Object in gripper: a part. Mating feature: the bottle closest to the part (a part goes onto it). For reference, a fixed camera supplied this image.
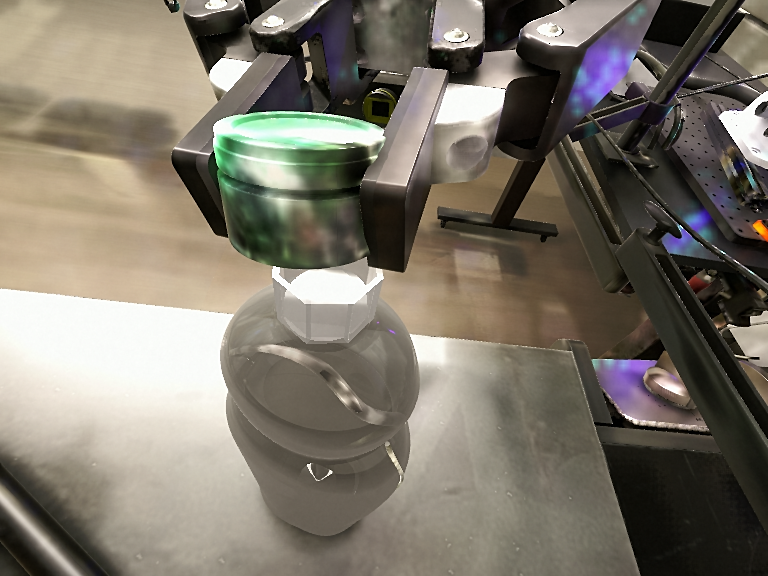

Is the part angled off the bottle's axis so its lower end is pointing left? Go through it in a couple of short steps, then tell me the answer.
Lower end at (308, 231)
10 mm back along its center line: (307, 182)
If it were straight, that would be at (308, 191)
The difference has a component of 2.0 px left
At about 5.51 px/mm, that's 2.0 / 5.51 = 0.4 mm
Its back end leans asin(0.4 / 10) = 2° that way, so its lower end points right
Final answer: no
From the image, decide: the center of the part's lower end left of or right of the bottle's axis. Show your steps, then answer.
Lower end at (308, 231), bottle at (328, 260)
Gap along the axis ≈ 8.1 mm
Pushed straight on, it lands at (308, 257)
Its miss has a component of 20.0 px left
Scale that way ≈ 4.61 px/mm
Offset = 20.0 / 4.61 = 4.3 mm
Final answer: left
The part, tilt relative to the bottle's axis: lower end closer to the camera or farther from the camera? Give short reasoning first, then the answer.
If it were straight, the part would be seen about 46° from end-on
It's seen about 64° from end-on
Its back end leans 64 - 46 = 18° farther from the camera, so its lower end points closer to the camera
Final answer: closer
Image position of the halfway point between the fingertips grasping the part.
(293, 220)
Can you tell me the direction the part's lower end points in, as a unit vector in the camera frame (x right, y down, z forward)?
[-0.08, 0.83, 0.55]
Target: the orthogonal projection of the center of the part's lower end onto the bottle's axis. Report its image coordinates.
(330, 233)
